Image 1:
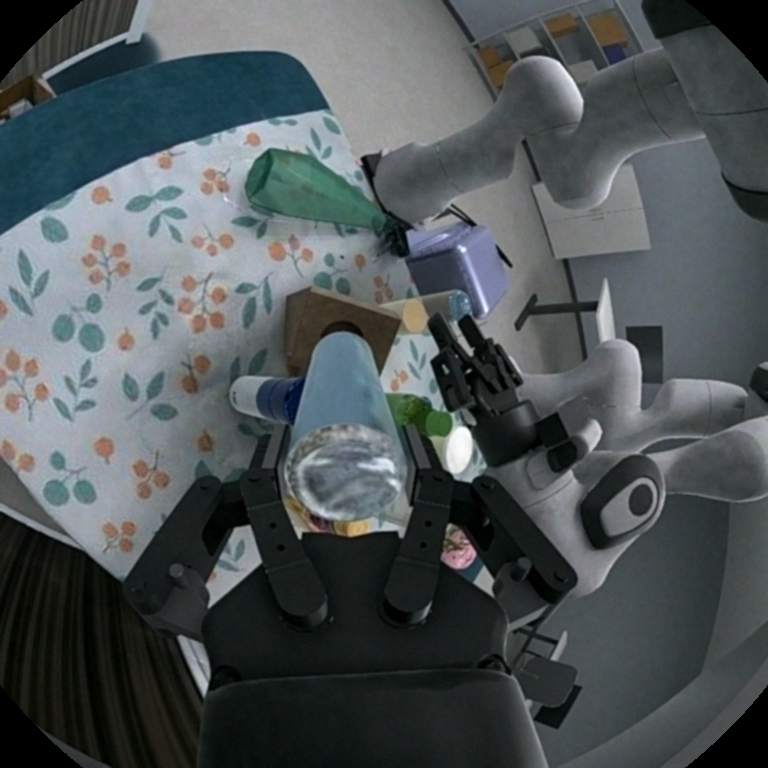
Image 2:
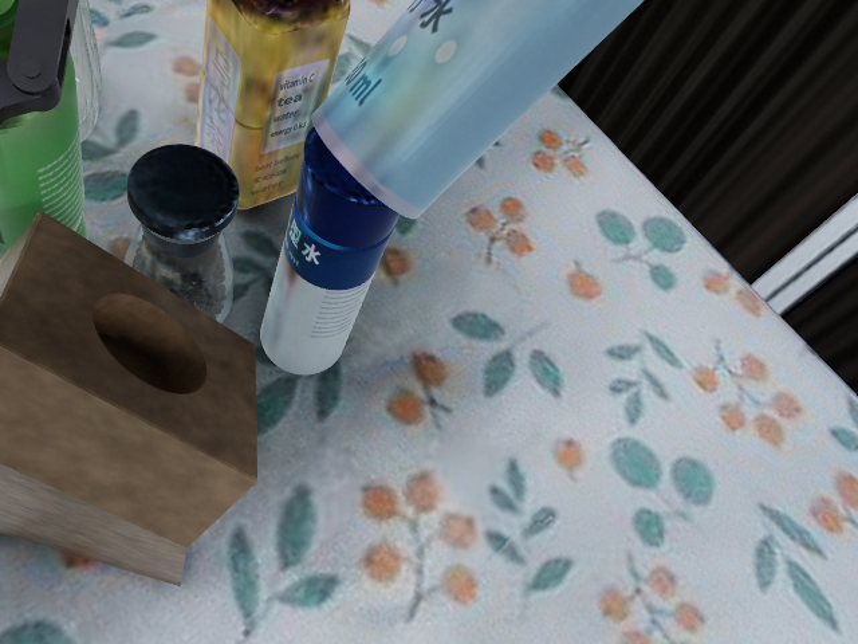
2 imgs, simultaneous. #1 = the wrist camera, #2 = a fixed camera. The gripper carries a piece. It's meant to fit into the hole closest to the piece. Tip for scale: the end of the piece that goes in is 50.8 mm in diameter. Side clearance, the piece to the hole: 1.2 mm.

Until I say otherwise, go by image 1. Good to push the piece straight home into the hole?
No. Shift the piece 0.020 m to the far side. Then push it straight in.
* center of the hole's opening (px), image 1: (341, 342)
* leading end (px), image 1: (342, 361)
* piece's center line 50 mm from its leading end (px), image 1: (343, 387)
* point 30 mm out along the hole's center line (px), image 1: (342, 350)
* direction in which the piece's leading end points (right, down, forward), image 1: [-0.12, -0.41, 0.90]
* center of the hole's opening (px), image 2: (152, 342)
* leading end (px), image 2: (366, 166)
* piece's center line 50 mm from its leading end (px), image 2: (468, 59)
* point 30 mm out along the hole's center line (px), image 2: (198, 293)
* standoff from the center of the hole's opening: 0.118 m
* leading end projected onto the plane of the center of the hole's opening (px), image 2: (163, 379)
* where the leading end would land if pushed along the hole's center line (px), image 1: (341, 325)
